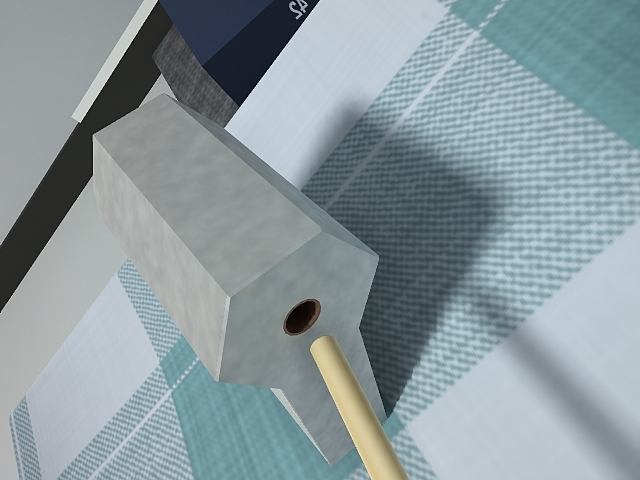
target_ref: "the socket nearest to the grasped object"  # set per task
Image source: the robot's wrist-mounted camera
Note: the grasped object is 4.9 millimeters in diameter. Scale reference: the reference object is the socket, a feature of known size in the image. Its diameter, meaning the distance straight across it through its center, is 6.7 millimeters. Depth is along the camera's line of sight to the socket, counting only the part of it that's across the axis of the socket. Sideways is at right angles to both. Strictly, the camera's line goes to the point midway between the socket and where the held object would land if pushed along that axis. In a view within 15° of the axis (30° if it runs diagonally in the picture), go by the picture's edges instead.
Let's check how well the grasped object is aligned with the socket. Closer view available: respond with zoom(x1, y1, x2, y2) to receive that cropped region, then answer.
zoom(240, 240, 420, 420)
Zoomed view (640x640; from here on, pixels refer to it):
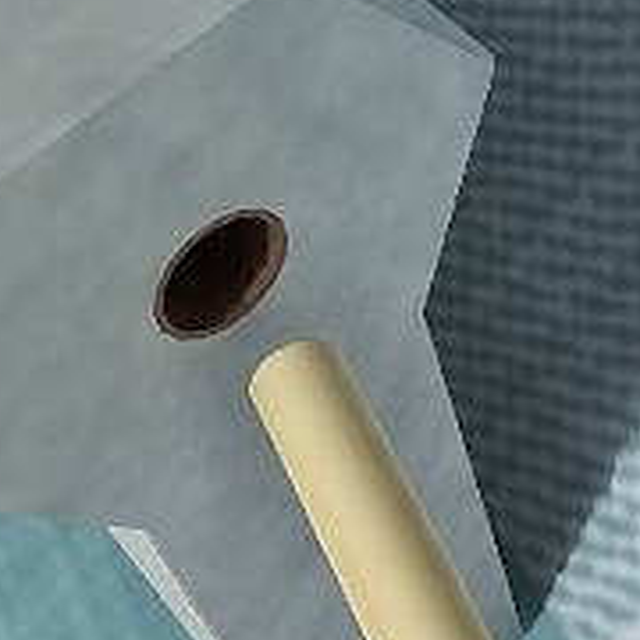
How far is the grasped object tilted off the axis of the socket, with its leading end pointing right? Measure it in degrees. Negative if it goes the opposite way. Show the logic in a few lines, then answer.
Leading end at [292, 366]
10 mm back along its center line: [375, 532]
If it were straight, that would be at [419, 502]
The difference has a component of 52.7 px left
At about 21.96 px/mm, that's 52.7 / 21.96 = 2.4 mm
Its back end leans asin(2.4 / 10) = 14° that way, so its leading end points right
=> 14
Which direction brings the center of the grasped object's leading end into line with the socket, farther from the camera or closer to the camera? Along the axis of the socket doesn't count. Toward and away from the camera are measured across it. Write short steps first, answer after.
Leading end at [292, 366], socket at [222, 275]
Gap along the axis ≈ 3.0 mm
Pushed straight in, it lands at [257, 329]
Its miss has a component of 63.4 px farther from the camera
Scale that way ≈ 11.53 px/mm
Offset = 63.4 / 11.53 = 5.5 mm
=> Closer
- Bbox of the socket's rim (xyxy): [162, 217, 280, 332]
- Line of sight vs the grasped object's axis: 57°
